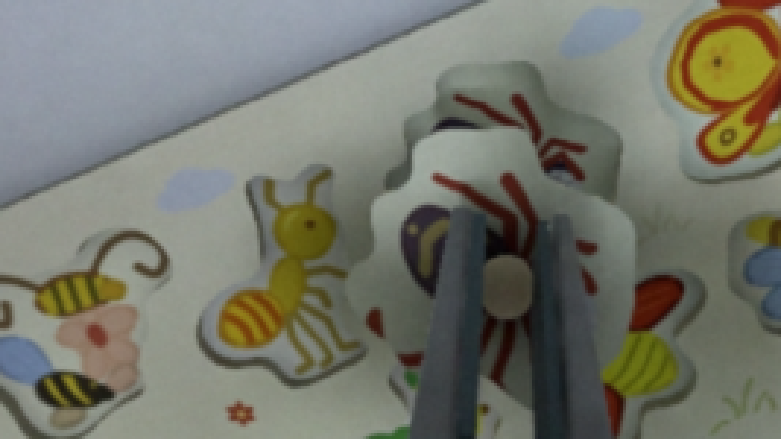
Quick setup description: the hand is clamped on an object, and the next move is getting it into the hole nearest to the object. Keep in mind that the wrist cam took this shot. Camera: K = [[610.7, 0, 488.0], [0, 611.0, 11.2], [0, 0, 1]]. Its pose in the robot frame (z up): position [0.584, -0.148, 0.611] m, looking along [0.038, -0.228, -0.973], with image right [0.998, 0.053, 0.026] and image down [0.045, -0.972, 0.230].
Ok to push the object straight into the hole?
Not yet. Swing the object's rear end 19° away from the viewer, pivoting on its leading end. Move the object 5 mm to the right and 7 mm toward the viewer. Then slide it straight in.

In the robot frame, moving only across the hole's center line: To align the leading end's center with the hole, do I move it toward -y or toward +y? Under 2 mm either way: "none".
+y

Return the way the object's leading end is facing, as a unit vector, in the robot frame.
[0.03, -0.32, -0.95]

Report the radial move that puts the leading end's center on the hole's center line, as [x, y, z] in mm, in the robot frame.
[4.3, 7.6, 0.0]

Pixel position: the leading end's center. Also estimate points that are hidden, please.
[493, 265]

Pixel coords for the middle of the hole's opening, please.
[506, 170]

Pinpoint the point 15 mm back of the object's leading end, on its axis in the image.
[494, 288]

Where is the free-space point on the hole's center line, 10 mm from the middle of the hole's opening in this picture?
[508, 188]

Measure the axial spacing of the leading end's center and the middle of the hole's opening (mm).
31 mm

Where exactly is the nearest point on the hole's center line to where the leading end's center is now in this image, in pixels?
[513, 236]

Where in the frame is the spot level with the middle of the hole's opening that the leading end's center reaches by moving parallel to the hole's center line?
[489, 194]

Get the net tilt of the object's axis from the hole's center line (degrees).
19°
